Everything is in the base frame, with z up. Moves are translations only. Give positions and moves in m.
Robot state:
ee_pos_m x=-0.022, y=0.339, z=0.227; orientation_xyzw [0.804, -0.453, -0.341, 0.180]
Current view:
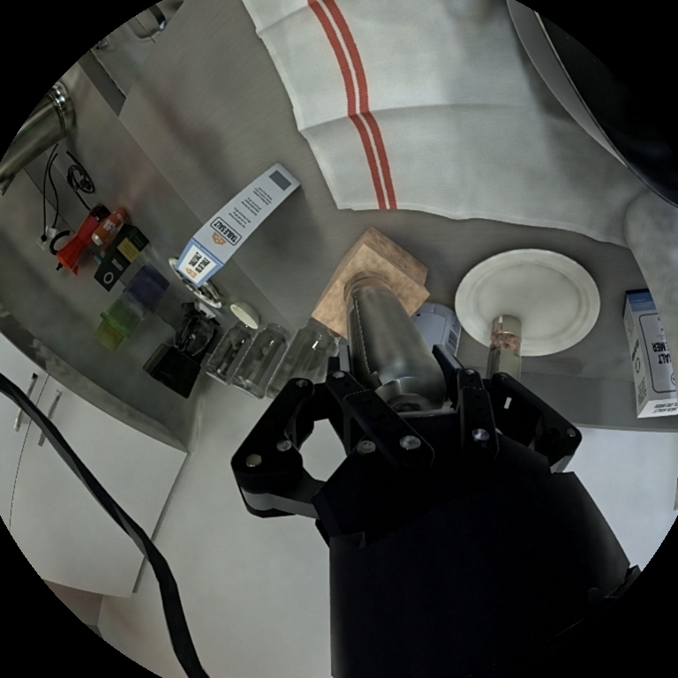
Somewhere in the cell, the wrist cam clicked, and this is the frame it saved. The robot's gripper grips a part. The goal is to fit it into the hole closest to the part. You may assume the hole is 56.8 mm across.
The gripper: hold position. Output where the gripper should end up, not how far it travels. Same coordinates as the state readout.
x=-0.022, y=0.339, z=0.227
